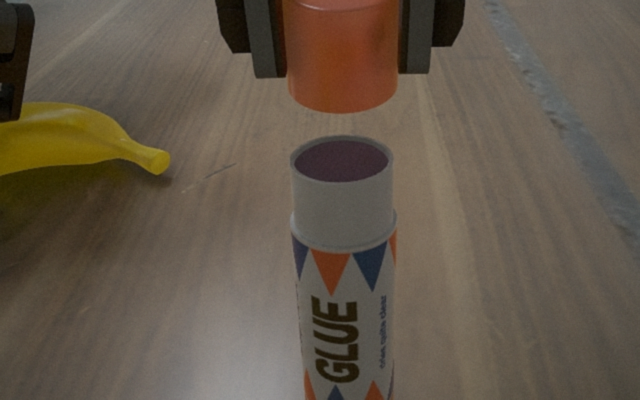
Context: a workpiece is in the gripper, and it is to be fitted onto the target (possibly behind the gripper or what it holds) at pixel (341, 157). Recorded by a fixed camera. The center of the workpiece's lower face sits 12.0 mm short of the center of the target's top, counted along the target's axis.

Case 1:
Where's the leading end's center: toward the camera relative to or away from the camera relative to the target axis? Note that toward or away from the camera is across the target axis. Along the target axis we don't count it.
Away
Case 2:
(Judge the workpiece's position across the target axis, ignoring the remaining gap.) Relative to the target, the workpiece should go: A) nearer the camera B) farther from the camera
A
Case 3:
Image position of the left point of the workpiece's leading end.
(288, 86)
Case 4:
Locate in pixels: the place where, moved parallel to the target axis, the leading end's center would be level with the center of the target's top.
(343, 127)
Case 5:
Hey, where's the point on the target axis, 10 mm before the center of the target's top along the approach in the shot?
(339, 118)
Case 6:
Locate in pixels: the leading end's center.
(342, 84)
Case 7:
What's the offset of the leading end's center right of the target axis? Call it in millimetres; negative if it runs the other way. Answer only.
+0.9
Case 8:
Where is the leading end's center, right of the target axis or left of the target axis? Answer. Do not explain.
Right
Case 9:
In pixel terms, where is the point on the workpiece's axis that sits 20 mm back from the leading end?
(340, 7)
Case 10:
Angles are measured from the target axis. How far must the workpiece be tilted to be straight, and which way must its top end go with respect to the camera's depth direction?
8 degrees, top end away from the camera
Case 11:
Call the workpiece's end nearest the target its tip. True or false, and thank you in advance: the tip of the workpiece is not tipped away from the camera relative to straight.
False
